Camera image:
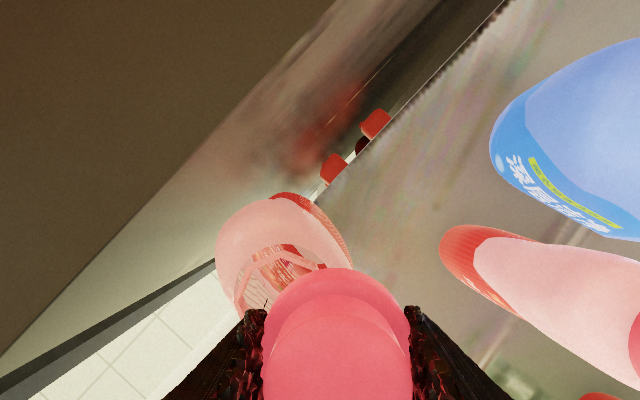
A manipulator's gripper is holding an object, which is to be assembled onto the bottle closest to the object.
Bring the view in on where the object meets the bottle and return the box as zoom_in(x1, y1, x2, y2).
zoom_in(150, 70, 480, 400)
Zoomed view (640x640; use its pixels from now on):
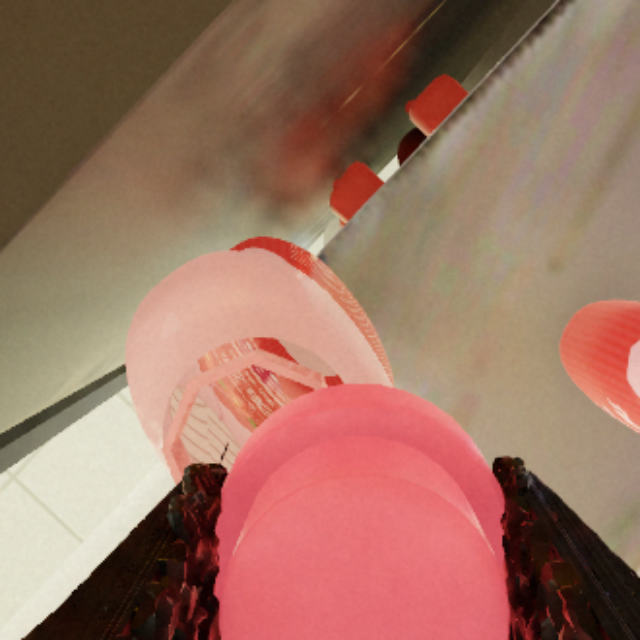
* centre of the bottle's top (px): (255, 448)
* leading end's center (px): (359, 523)
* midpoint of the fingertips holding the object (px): (360, 501)
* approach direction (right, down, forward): [0.01, -0.01, 1.00]
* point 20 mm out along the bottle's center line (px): (239, 488)
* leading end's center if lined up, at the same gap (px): (233, 502)
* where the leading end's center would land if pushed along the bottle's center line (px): (355, 465)

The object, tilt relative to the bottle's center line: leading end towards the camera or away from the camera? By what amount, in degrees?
1° away

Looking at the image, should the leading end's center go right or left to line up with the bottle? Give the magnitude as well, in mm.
16.6 mm left
